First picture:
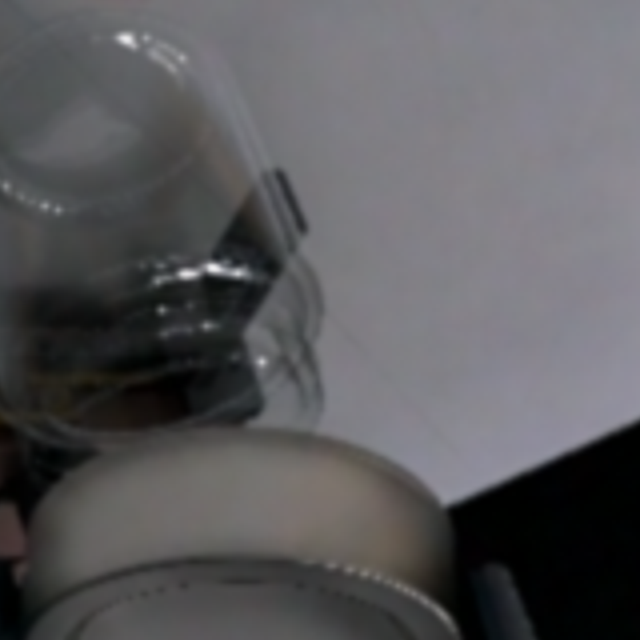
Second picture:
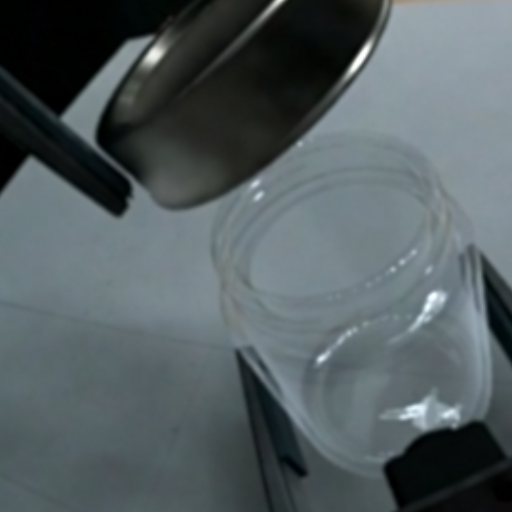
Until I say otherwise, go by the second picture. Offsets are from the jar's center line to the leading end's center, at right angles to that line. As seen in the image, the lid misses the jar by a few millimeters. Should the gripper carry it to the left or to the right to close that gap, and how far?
To the right, 1.9 mm
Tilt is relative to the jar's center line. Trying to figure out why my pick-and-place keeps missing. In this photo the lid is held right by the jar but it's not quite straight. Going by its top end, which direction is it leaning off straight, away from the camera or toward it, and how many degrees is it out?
Away from the camera, 8.0°
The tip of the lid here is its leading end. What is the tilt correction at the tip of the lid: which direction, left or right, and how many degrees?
Left, 20.6°
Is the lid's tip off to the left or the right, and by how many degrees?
The right, 20.6°
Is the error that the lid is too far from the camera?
Yes
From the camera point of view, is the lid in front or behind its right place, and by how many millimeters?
Behind, 12.2 mm
